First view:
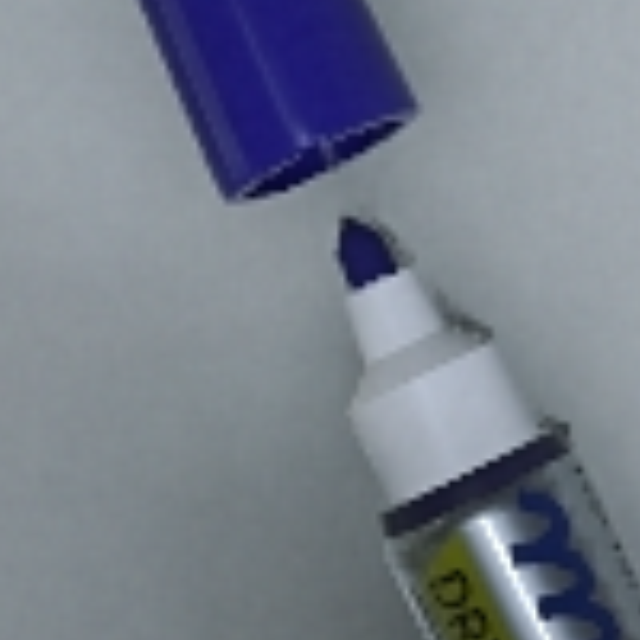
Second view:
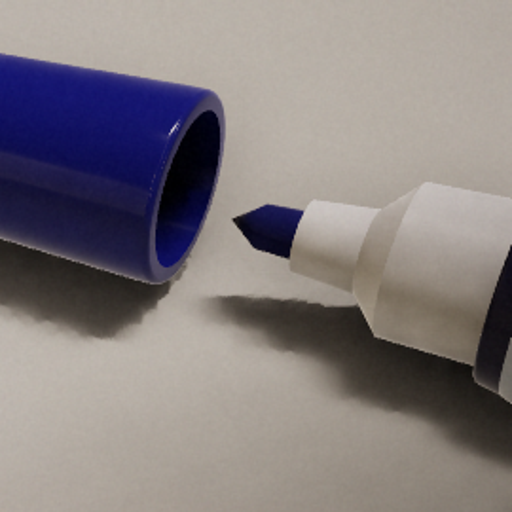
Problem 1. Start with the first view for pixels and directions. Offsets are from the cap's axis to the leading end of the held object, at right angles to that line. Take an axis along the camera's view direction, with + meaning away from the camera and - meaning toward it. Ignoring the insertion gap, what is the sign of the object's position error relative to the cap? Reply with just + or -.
+
